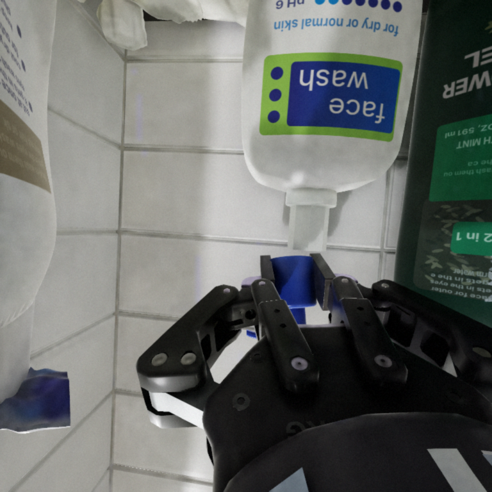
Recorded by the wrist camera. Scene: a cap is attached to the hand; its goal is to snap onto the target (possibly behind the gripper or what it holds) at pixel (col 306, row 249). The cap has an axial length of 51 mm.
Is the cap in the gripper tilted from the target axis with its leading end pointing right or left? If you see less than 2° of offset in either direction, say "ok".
Left

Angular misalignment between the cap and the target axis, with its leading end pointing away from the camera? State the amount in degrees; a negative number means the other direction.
14

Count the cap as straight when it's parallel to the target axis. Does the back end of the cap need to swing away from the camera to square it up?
Yes

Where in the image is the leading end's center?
[290, 259]

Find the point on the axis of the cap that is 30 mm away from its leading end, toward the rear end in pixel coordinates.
[293, 304]

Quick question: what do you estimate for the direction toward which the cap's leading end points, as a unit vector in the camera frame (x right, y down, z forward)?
[-0.03, -0.98, 0.21]

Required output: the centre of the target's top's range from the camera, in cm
17.2 cm

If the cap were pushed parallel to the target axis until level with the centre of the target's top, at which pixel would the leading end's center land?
[291, 248]
